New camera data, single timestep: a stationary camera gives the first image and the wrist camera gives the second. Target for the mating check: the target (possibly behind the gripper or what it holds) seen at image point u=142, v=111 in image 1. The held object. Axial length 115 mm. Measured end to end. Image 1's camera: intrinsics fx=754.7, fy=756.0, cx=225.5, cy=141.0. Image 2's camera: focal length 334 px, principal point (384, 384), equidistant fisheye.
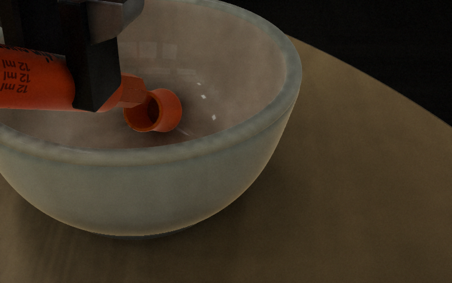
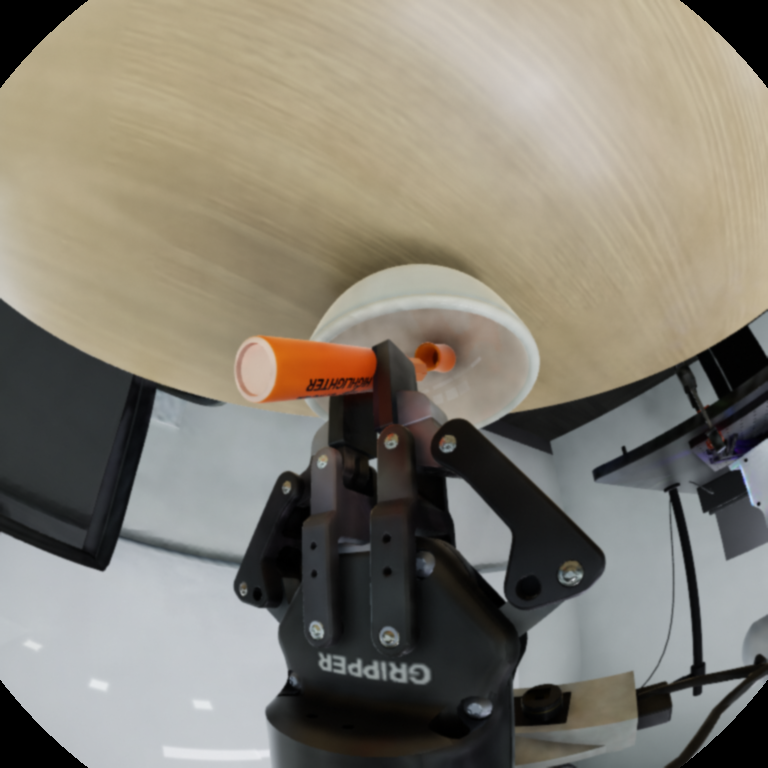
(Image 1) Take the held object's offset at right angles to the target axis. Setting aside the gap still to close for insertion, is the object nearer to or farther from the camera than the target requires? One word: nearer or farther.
nearer
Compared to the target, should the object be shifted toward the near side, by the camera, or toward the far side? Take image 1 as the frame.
Toward the far side, 2.5 mm.
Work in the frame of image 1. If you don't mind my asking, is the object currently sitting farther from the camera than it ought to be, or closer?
closer
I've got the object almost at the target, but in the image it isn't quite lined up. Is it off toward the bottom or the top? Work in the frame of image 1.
top
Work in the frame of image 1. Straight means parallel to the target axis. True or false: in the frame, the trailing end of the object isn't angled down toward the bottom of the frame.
True
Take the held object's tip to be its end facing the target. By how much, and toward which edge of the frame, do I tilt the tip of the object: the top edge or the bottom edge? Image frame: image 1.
2° toward the top edge
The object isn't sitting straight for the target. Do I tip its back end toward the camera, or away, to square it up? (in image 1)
Toward
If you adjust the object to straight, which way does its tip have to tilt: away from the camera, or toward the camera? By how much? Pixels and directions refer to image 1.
Away from the camera, 4 degrees
